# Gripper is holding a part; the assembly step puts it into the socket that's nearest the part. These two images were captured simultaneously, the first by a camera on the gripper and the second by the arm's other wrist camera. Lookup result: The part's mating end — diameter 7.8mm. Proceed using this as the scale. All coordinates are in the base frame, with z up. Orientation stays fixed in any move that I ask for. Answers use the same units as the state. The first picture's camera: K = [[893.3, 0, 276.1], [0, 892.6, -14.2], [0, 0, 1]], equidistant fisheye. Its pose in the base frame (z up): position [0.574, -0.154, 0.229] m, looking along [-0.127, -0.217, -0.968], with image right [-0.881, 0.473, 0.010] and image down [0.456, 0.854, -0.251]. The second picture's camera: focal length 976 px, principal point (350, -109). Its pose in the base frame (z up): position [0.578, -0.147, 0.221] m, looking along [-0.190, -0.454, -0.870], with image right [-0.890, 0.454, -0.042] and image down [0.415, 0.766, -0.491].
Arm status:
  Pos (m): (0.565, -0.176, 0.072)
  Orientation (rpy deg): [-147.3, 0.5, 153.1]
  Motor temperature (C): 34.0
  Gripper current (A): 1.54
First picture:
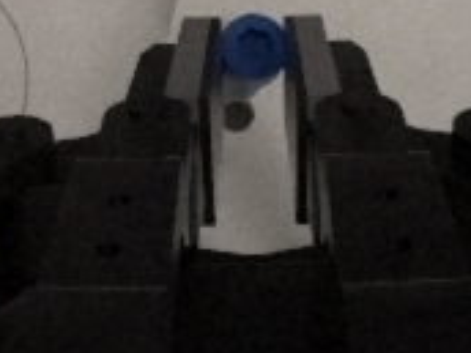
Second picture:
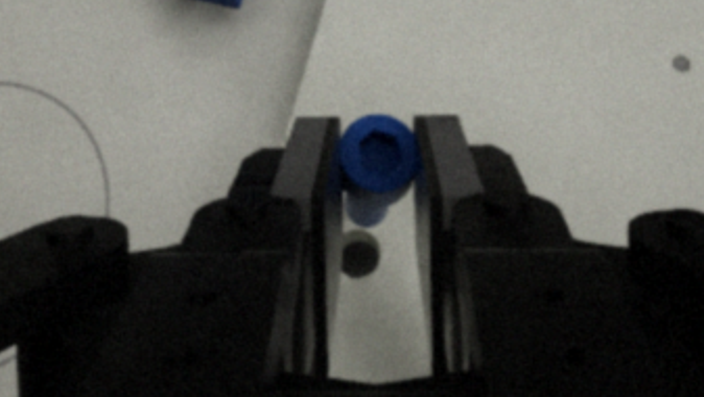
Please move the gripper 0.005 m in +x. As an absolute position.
(0.570, -0.176, 0.072)
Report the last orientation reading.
[-147.3, 0.5, 153.1]
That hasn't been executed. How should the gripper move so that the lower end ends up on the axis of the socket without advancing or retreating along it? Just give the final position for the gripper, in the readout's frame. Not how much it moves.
(0.569, -0.174, 0.072)
